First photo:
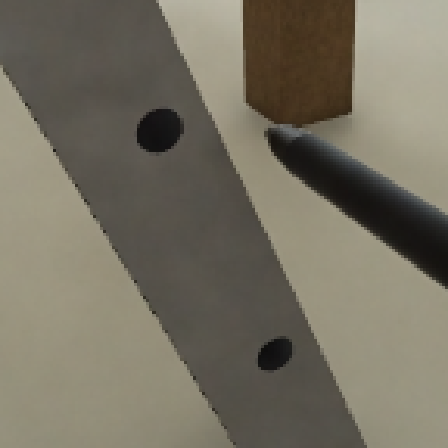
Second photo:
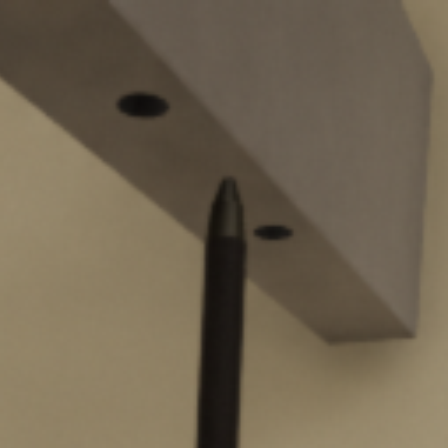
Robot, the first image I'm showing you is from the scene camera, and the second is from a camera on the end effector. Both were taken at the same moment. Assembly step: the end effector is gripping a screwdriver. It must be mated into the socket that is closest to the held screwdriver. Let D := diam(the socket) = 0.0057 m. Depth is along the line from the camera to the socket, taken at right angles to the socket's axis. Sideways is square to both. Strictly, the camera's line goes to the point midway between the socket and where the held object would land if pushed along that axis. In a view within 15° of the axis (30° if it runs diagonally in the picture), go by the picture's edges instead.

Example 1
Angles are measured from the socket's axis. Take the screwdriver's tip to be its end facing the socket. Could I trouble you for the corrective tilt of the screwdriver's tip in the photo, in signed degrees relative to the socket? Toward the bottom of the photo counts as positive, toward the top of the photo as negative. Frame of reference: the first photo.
-3°
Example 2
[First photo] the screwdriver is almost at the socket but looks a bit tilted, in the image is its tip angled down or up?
its tip is angled down.
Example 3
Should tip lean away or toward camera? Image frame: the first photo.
toward
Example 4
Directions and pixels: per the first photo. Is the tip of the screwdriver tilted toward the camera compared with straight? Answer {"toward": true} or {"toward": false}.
{"toward": false}
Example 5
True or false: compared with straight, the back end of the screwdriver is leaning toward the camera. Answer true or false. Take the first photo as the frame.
true
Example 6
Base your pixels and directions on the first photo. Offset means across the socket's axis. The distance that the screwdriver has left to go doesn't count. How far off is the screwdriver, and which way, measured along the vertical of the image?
8.6 mm toward the top
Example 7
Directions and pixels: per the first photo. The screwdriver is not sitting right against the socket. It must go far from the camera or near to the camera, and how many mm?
Near to the camera, by 4.9 mm.
